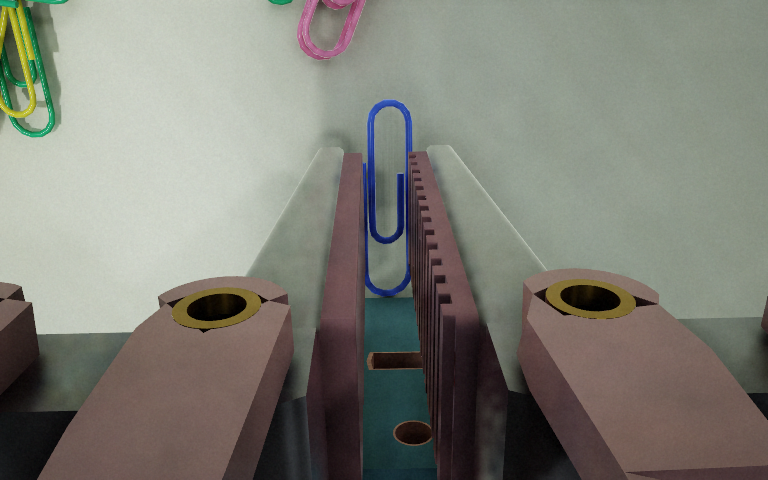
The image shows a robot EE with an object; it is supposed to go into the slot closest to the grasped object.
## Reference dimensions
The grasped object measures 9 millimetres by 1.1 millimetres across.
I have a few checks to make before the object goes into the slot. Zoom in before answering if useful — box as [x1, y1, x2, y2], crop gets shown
[260, 70, 580, 390]
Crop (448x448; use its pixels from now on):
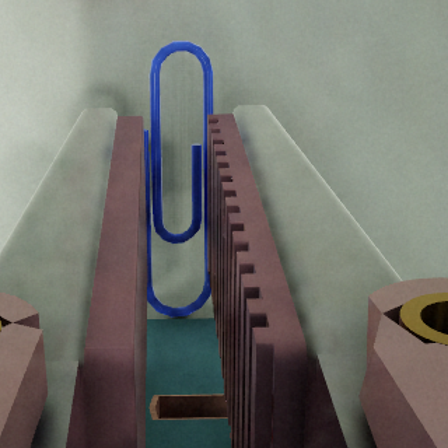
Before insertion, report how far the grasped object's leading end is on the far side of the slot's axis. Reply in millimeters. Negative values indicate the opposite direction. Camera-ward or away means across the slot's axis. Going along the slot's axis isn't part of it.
3
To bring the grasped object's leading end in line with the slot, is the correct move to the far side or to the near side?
Near side
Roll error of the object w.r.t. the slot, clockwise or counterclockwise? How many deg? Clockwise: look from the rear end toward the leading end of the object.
Counterclockwise, 12 degrees
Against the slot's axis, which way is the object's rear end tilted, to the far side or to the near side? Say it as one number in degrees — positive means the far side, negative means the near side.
3
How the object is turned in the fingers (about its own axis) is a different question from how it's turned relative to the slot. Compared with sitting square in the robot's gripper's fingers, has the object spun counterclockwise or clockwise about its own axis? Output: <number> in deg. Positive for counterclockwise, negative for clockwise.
11
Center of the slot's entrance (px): (208, 406)
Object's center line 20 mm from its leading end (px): (176, 158)
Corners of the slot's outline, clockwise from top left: (155, 396), (259, 394), (263, 416), (154, 418)
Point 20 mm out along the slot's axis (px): (207, 258)
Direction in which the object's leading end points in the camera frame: [0.02, 0.96, 0.28]
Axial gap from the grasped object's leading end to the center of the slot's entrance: 11 mm
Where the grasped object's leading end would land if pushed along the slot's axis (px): (180, 396)
